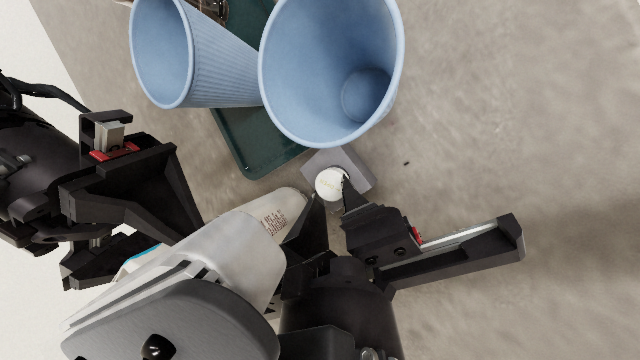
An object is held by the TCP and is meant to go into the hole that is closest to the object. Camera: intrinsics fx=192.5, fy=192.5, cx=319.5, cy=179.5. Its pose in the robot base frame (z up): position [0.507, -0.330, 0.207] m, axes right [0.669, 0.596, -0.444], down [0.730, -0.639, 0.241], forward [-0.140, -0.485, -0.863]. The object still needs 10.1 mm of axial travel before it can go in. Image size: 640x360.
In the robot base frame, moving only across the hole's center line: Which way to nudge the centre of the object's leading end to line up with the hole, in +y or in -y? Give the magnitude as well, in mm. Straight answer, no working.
-y, 2.5 mm
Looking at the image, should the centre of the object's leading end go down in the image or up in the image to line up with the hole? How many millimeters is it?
down, 0.5 mm
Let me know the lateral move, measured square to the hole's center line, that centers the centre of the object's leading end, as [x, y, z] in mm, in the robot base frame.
[-2.1, -2.5, 0.0]
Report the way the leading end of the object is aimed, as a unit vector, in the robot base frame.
[-0.03, -0.11, -0.99]
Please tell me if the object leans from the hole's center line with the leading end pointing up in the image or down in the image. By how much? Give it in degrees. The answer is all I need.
down, 3°
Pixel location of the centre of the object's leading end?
(334, 182)
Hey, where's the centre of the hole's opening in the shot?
(335, 180)
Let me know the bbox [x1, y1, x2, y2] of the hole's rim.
[321, 164, 350, 194]
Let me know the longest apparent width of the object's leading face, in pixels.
31 px
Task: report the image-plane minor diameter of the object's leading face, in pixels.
29 px
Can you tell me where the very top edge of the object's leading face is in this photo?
(335, 167)
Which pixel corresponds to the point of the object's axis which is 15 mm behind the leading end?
(329, 185)
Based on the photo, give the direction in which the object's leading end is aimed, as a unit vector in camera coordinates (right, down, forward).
[0.35, -0.20, 0.91]
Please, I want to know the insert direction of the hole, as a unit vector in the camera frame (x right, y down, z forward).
[0.44, -0.24, 0.86]
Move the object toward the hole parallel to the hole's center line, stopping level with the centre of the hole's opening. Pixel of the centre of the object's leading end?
(338, 179)
